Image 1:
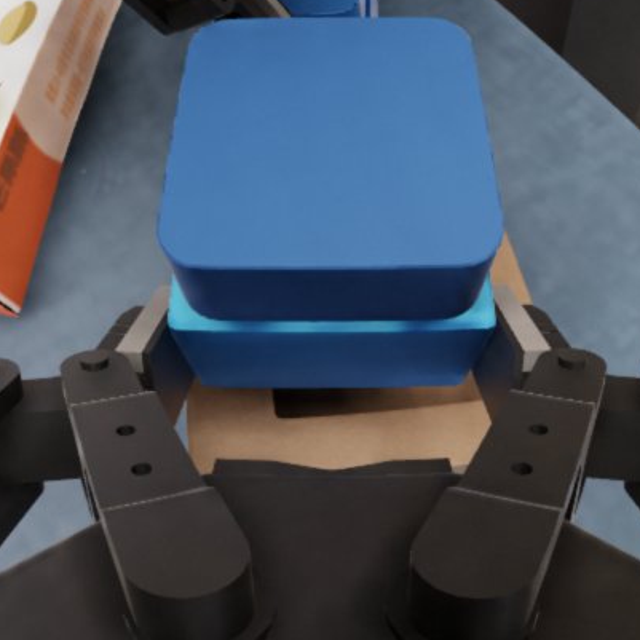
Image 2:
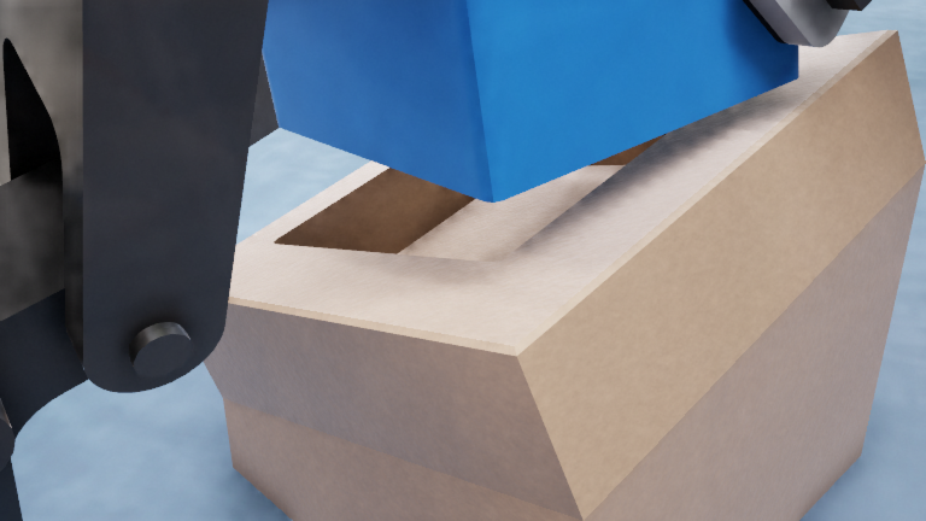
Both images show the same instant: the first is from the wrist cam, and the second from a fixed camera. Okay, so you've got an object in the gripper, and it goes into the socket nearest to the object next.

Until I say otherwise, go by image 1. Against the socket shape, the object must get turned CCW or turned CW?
CCW
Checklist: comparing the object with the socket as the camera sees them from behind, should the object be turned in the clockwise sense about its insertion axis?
No
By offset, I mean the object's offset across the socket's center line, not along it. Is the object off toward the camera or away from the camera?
toward the camera
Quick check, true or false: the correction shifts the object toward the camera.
False
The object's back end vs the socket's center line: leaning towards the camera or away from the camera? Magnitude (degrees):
Towards, 11°
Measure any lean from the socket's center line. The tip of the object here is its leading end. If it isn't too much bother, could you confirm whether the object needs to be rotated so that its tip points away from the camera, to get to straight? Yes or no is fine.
No
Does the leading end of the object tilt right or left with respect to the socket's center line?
Right
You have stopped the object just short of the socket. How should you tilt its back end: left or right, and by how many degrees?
Right, 6°
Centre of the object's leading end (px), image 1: (332, 269)
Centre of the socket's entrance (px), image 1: (383, 299)
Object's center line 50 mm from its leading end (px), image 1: (330, 154)
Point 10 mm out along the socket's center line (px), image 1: (391, 279)
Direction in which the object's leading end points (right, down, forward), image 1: [0.01, 0.59, 0.81]
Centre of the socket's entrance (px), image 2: (496, 163)
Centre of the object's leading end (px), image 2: (526, 102)
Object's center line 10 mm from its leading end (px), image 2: (519, 44)
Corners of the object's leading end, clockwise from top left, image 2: (274, 126), (546, 38), (803, 76), (493, 205)
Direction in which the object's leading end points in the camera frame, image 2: [0.14, 0.90, 0.42]
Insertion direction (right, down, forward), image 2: [0.35, 0.86, 0.36]
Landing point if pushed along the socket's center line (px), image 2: (549, 167)
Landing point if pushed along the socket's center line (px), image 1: (325, 295)
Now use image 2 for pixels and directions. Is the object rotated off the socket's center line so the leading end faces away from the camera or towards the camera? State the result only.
Away
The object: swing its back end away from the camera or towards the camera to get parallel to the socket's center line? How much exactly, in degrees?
Away, 3°
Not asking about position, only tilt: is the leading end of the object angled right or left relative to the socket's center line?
Left
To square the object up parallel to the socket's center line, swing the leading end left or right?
Right
